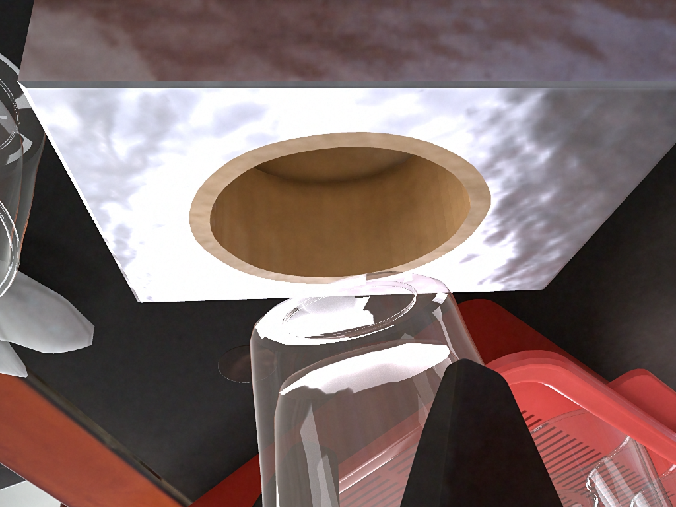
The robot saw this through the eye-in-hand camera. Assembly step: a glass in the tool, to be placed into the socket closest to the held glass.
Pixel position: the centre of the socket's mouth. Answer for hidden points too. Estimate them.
(340, 223)
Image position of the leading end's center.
(352, 308)
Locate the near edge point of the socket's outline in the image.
(333, 146)
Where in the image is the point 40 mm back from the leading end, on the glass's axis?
(395, 494)
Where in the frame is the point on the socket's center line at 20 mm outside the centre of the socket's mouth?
(346, 310)
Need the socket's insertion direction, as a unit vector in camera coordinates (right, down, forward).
[-0.07, -0.89, 0.45]
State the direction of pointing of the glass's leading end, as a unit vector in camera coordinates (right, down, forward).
[-0.20, -0.89, 0.42]
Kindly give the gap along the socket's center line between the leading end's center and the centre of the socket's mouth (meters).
0.0145 m
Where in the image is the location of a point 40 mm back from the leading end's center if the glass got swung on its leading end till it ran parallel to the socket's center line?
(367, 498)
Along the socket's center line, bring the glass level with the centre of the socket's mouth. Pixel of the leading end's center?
(347, 251)
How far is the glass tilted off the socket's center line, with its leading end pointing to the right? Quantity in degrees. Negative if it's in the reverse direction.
-8
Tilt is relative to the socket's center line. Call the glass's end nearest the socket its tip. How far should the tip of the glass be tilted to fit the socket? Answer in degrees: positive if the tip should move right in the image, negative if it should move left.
+8°
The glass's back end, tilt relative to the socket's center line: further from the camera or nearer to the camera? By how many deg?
Further, 2°
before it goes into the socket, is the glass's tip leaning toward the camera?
yes
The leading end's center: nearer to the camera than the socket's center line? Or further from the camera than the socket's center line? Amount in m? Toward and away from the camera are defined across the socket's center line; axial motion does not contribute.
Further, 0.0134 m
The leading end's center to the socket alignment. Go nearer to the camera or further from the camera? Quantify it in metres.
Nearer, 0.0134 m
